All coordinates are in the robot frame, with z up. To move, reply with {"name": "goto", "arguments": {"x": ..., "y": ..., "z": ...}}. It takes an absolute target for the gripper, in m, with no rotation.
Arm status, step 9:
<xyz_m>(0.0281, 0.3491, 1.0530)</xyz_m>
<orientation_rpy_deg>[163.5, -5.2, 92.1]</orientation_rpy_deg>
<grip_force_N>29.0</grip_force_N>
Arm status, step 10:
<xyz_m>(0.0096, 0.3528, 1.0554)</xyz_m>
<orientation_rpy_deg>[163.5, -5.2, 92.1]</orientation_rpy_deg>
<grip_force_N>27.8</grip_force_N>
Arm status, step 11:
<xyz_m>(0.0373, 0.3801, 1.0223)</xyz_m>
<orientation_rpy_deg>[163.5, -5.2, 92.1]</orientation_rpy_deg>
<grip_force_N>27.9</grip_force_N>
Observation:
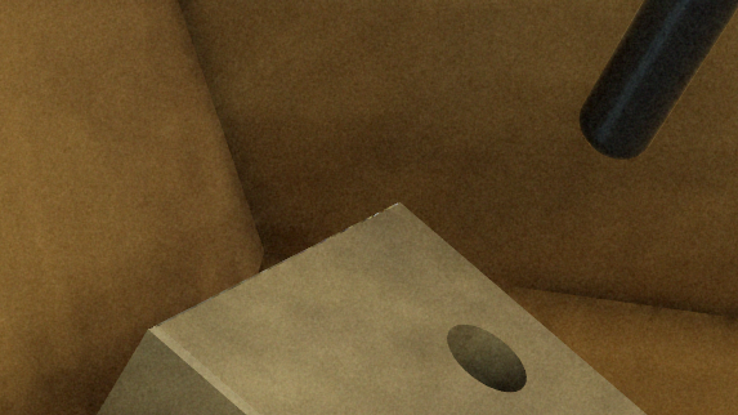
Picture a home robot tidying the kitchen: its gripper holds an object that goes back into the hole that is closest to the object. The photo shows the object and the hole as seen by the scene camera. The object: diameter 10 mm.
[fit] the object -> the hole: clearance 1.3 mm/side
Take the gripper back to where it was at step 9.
{"name": "goto", "arguments": {"x": 0.0281, "y": 0.3491, "z": 1.0530}}
